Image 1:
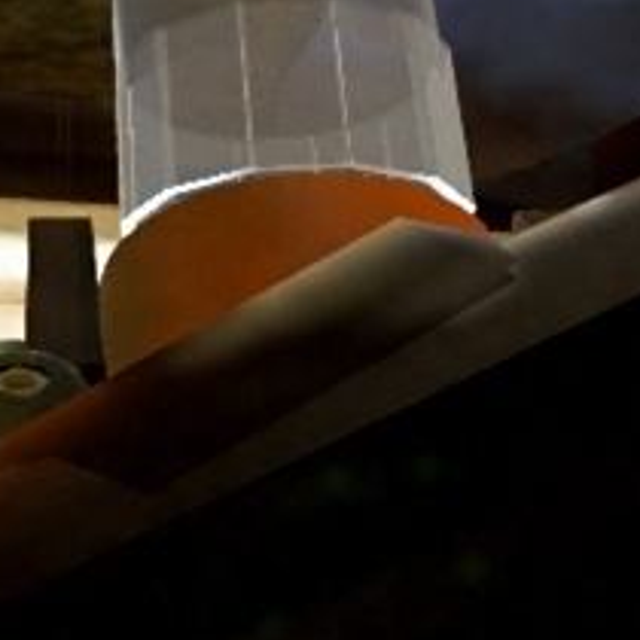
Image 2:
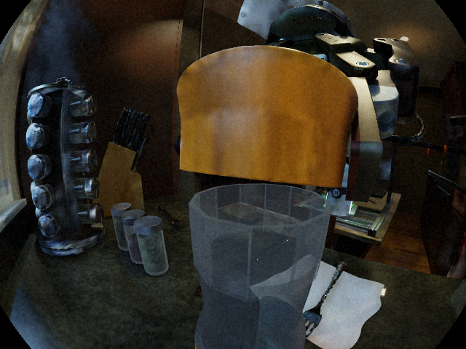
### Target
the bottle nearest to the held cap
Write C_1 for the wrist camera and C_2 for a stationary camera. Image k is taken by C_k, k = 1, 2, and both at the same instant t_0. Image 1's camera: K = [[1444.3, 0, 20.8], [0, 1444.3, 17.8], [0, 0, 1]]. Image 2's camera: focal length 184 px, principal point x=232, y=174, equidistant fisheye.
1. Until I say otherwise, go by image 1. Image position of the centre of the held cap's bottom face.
x=294, y=277
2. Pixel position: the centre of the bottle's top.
x=293, y=231
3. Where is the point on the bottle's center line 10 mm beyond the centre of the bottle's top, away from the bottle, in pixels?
x=301, y=314
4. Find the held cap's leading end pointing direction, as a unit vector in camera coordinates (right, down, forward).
[0.00, -0.78, 0.63]
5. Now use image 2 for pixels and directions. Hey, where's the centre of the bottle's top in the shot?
x=260, y=197
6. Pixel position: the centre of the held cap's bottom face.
x=260, y=179
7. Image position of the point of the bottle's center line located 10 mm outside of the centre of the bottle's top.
x=261, y=163
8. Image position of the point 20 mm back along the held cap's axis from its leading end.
x=266, y=111
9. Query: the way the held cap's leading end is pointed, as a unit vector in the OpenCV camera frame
[-0.10, 0.99, 0.02]
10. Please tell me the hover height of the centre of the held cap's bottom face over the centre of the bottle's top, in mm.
5.6 mm
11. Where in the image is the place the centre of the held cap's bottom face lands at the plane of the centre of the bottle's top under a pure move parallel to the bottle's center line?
x=259, y=197
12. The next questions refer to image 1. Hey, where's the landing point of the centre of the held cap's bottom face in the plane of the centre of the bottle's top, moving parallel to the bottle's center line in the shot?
x=290, y=231
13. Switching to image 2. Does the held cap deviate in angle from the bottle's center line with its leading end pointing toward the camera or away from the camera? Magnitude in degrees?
Toward, 9°
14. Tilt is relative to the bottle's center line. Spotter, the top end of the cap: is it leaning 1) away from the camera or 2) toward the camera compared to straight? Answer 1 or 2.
1
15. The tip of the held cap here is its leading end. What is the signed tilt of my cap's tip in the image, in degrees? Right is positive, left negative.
-5°
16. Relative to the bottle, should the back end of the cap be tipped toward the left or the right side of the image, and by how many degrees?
Toward the left side, 5 degrees
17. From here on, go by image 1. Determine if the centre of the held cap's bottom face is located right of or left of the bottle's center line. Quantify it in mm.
Left, 0.3 mm
